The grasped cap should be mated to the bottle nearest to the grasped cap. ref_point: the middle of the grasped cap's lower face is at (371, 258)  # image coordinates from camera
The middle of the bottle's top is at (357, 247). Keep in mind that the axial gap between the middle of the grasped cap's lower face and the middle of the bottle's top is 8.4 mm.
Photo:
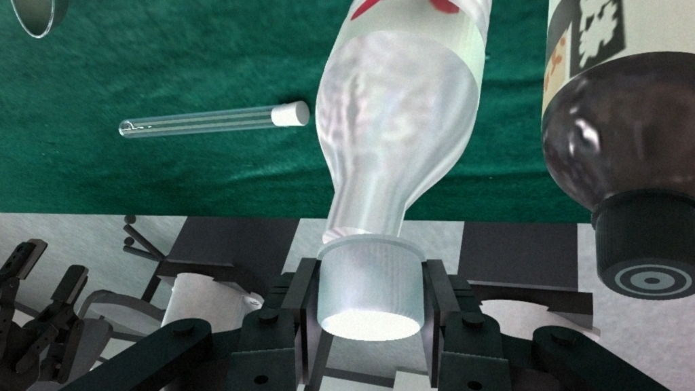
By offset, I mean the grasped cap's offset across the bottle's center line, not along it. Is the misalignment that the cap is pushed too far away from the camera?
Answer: No
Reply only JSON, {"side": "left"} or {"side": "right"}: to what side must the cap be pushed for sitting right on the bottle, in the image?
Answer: {"side": "left"}
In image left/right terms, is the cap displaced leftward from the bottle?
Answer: No
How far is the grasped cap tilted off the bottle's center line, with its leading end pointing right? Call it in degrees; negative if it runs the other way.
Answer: -11.7
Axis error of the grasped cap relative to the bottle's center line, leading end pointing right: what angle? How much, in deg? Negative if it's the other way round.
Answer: -11.7
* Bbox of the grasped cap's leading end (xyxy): [317, 233, 426, 279]
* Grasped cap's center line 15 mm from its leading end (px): (370, 304)
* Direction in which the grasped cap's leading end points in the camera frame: [0.04, -0.85, 0.53]
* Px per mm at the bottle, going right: 2.9
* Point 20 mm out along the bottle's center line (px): (343, 300)
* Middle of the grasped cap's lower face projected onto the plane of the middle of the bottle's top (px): (376, 235)
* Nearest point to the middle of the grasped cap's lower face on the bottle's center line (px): (352, 269)
